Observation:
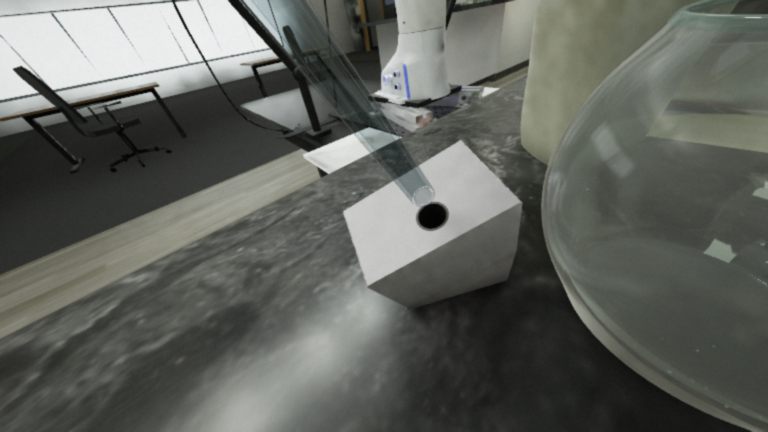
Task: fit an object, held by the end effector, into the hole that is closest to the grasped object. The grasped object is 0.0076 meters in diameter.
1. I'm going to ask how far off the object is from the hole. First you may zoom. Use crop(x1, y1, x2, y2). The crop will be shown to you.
crop(340, 110, 480, 250)
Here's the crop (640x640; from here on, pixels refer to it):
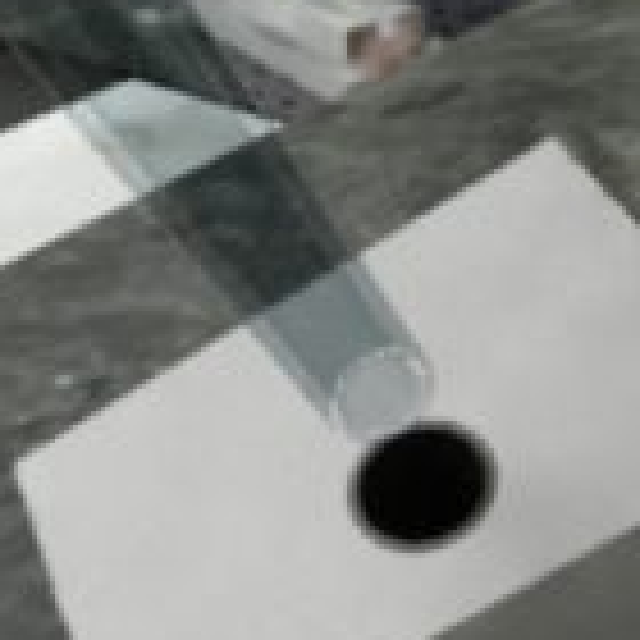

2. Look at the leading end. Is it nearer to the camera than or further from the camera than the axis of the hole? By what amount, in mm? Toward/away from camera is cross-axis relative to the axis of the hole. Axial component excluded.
0.0 mm

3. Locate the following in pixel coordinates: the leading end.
(381, 396)

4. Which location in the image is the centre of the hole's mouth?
(420, 483)

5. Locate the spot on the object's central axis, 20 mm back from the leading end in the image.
(241, 209)

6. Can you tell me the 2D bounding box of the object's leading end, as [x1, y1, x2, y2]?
[329, 347, 435, 446]

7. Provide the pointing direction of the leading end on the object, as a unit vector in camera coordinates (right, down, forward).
[0.50, 0.44, 0.75]

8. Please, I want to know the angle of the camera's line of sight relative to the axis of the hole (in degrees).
31°

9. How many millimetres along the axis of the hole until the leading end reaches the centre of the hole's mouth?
12.3 mm

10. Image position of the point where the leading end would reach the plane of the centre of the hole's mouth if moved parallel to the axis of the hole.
(424, 481)

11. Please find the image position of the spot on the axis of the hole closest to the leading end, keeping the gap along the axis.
(376, 398)
